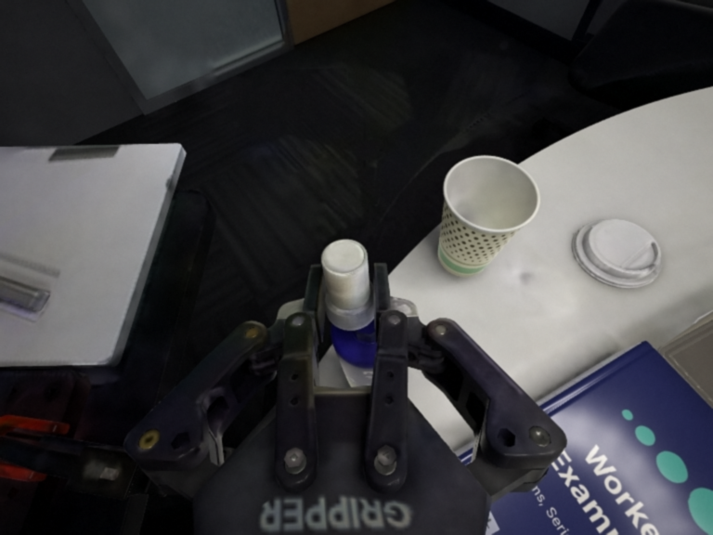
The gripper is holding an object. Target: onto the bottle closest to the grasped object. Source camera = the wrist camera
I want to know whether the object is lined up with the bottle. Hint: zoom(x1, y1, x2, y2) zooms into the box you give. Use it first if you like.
zoom(280, 210, 420, 350)
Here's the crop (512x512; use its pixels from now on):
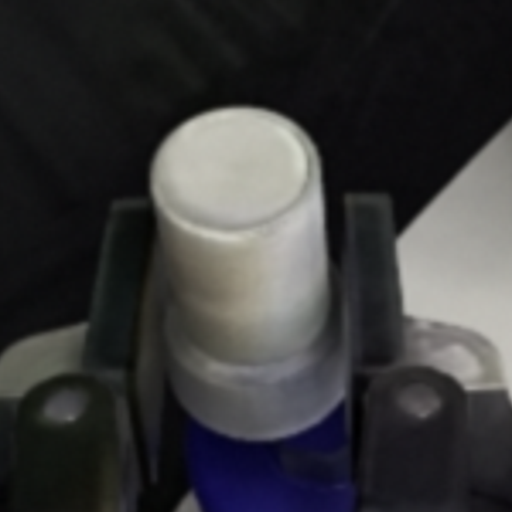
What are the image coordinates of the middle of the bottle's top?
(318, 398)
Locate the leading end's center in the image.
(261, 357)
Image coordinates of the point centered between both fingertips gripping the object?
(254, 244)
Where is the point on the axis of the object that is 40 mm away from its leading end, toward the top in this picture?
(240, 200)
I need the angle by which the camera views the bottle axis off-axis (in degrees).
20 degrees
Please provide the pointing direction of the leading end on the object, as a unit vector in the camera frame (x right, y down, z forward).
[0.06, 0.60, 0.80]
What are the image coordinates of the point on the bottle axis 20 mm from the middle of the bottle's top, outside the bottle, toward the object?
(315, 353)
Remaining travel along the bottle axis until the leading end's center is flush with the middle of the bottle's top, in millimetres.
21.6 mm
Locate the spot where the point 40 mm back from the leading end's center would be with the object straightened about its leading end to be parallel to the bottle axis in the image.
(240, 238)
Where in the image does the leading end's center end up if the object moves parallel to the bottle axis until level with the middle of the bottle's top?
(269, 405)
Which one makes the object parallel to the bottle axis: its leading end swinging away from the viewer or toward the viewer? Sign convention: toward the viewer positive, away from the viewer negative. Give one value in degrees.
-8
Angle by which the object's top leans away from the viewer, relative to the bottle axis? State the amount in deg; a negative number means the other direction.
8
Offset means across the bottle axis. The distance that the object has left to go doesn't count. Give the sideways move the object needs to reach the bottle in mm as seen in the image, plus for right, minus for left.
+8.5 mm
